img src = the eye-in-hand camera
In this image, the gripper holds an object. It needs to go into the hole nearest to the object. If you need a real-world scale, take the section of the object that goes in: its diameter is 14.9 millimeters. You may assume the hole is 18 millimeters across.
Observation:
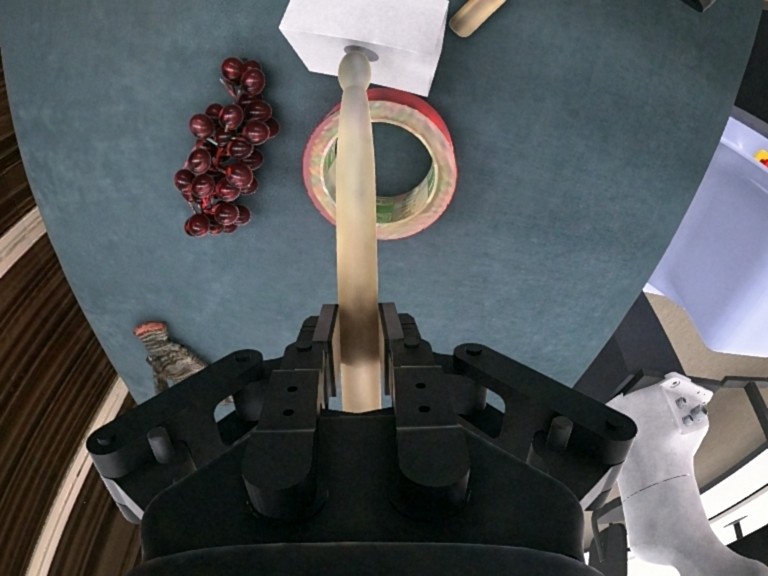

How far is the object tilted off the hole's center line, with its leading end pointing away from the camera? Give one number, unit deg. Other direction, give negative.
+12

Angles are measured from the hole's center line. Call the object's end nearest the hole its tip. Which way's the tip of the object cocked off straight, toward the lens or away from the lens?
Away

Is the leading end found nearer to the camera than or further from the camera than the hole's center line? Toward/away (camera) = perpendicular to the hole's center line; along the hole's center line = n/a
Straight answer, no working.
nearer

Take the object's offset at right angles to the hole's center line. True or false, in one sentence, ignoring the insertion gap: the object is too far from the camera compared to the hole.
False, it is not too far from the camera.

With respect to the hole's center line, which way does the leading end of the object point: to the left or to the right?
left

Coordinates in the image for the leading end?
(354, 52)

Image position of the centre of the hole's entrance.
(361, 53)

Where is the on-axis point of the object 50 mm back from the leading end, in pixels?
(355, 151)

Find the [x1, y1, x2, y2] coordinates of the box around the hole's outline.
[343, 45, 379, 61]

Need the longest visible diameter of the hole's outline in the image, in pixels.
36 px

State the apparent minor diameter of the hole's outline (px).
13 px

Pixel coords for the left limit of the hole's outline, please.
(343, 48)

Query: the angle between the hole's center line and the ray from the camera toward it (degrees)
68 deg

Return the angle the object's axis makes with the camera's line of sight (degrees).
56 deg

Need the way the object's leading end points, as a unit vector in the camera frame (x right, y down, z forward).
[-0.02, -1.00, -0.03]

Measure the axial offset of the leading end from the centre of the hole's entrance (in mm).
5.4 mm

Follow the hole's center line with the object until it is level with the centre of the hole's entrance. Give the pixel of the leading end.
(358, 42)
